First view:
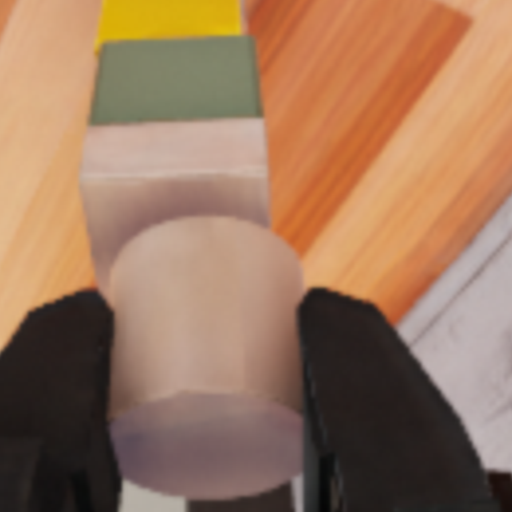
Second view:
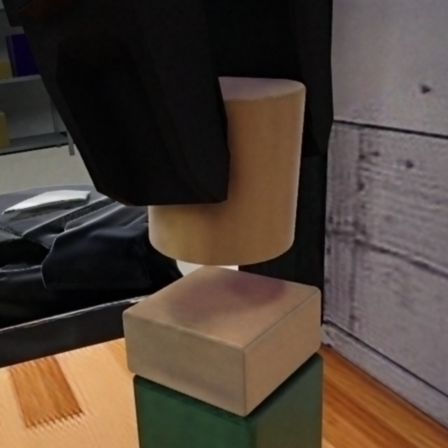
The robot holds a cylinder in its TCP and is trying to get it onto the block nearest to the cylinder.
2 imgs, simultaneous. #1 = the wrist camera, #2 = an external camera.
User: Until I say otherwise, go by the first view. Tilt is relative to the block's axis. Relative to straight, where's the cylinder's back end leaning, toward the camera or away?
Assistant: It's leaning away from the camera.
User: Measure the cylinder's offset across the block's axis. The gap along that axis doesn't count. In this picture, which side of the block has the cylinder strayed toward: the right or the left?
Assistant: It has strayed toward the right.
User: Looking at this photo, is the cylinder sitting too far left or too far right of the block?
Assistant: It's sitting too far right.
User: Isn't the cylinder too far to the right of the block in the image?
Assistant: Yes
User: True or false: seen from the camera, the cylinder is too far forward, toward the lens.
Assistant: True
